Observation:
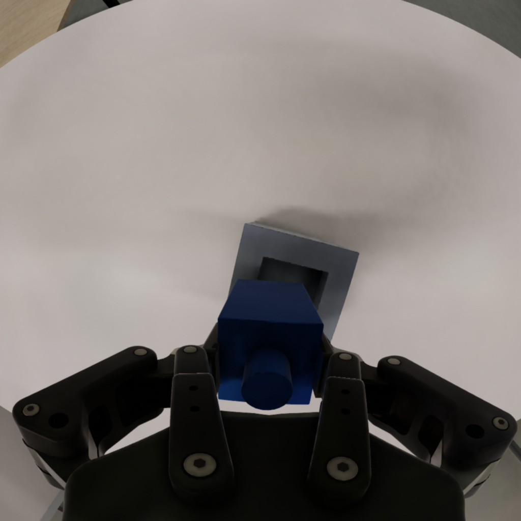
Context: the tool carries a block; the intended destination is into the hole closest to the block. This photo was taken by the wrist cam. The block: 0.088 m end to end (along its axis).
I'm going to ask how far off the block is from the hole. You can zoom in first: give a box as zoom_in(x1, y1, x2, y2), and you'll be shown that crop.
zoom_in(170, 200, 420, 450)
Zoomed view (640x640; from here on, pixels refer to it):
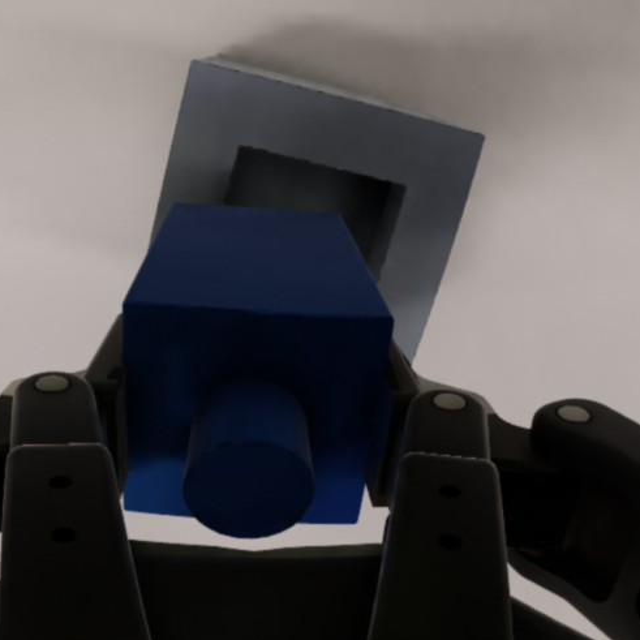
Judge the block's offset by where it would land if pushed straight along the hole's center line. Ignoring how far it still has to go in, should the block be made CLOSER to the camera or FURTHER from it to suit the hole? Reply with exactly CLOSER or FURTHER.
CLOSER
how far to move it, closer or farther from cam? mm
closer, 3.0 mm
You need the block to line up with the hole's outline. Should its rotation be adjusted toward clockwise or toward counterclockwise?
It should be adjusted toward clockwise.
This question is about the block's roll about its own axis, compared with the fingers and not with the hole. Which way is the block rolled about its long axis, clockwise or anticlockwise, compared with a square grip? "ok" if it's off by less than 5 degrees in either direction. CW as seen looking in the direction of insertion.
ok
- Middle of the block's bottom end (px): (250, 287)
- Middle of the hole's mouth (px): (301, 247)
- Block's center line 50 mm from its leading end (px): (249, 374)
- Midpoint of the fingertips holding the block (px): (249, 358)
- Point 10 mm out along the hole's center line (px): (304, 257)
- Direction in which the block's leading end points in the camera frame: [0.03, -0.16, 0.99]
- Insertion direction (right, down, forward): [0.03, -0.16, 0.99]
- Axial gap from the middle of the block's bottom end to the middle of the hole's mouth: 20.0 mm
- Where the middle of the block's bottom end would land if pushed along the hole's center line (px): (250, 263)
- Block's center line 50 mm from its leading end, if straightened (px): (250, 374)
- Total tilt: 0 degrees
